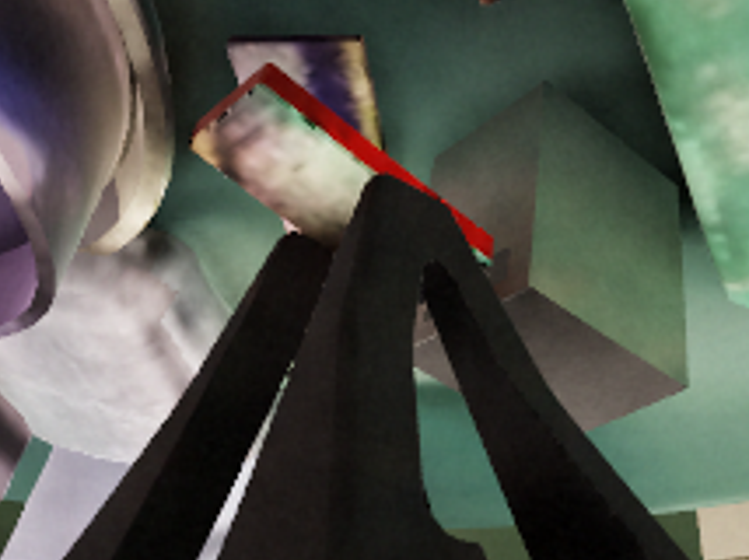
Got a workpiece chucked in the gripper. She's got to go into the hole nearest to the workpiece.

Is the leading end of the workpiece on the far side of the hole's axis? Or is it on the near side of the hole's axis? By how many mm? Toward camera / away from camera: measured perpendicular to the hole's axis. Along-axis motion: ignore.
Near side, 2 mm

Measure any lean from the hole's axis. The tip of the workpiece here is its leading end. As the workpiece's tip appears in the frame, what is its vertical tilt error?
Tip tilted down

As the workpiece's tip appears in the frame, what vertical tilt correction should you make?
Tip tilted up

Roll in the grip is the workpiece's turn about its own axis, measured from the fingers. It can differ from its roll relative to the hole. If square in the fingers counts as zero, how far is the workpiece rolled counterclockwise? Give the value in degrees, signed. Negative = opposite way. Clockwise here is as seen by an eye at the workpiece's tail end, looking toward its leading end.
0.1

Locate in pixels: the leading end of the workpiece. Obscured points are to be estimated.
(452, 276)

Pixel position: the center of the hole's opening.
(466, 285)

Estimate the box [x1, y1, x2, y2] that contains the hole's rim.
[423, 245, 510, 323]

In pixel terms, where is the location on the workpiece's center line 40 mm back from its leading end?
(263, 132)

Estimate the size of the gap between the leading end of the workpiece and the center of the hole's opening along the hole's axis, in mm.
4 mm

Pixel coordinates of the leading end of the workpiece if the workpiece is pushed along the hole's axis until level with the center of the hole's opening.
(470, 287)

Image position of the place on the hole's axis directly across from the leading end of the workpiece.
(448, 273)

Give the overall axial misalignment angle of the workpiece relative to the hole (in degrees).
2.2 deg
